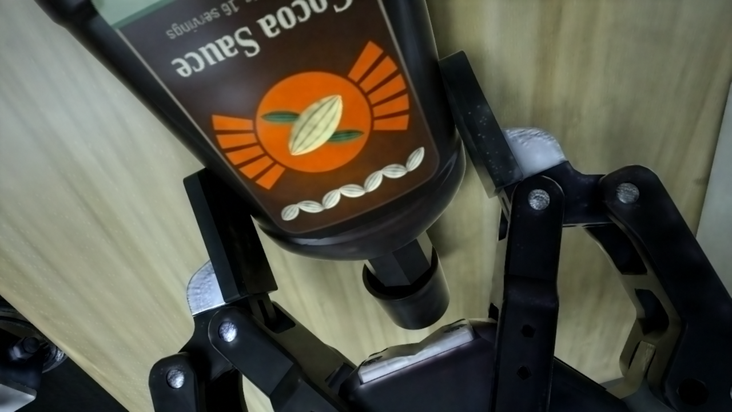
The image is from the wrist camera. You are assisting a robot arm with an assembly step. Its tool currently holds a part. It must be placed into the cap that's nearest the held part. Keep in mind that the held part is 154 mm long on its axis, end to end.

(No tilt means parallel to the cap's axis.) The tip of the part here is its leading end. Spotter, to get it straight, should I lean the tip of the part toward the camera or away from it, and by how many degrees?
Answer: Toward the camera, 2°
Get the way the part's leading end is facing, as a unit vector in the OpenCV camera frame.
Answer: [0.37, 0.63, 0.68]
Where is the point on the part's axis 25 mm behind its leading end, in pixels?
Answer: [378, 219]
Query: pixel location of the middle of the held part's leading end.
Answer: [401, 258]
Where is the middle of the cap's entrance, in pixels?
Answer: [398, 265]
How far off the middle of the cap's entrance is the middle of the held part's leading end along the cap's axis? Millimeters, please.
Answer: 3.2 mm
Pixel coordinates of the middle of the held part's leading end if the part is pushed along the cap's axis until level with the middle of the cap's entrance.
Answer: [403, 263]
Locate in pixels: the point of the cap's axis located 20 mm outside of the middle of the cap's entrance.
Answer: [381, 233]
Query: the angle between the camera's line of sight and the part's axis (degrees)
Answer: 39
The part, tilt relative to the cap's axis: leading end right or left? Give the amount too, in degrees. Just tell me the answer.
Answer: 1° right
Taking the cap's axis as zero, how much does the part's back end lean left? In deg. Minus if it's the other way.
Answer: 1
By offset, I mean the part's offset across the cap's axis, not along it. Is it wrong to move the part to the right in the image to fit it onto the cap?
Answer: Yes
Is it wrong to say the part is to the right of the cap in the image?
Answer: No
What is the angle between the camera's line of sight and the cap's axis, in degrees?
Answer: 41
